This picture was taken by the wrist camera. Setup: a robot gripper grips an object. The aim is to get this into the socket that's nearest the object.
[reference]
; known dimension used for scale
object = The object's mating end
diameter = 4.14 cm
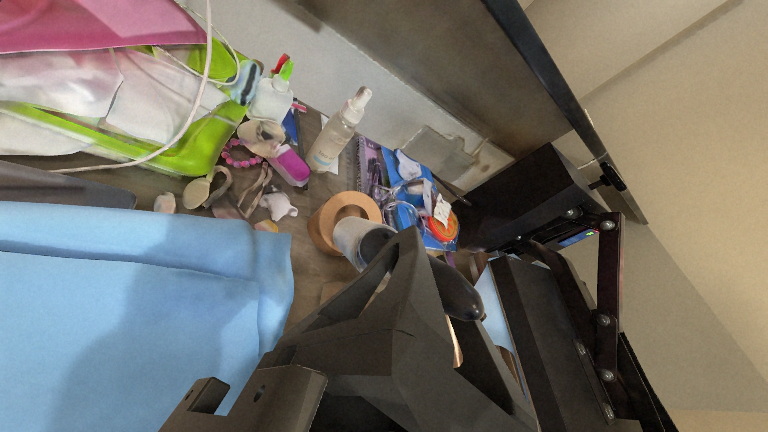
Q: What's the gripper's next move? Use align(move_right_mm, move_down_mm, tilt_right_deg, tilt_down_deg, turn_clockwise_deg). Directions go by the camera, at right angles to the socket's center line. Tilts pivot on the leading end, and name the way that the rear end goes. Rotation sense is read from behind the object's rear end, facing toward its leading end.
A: align(2.9, -12.7, -3, -4, 0)
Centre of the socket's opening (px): (351, 222)
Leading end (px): (351, 234)
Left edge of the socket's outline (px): (333, 222)
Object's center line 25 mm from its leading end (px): (356, 238)
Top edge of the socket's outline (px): (351, 204)
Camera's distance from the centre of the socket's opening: 28.3 cm
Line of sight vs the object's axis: 16°
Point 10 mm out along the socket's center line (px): (353, 222)
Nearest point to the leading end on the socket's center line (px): (353, 222)
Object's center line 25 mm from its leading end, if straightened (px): (355, 236)
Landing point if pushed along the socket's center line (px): (349, 233)
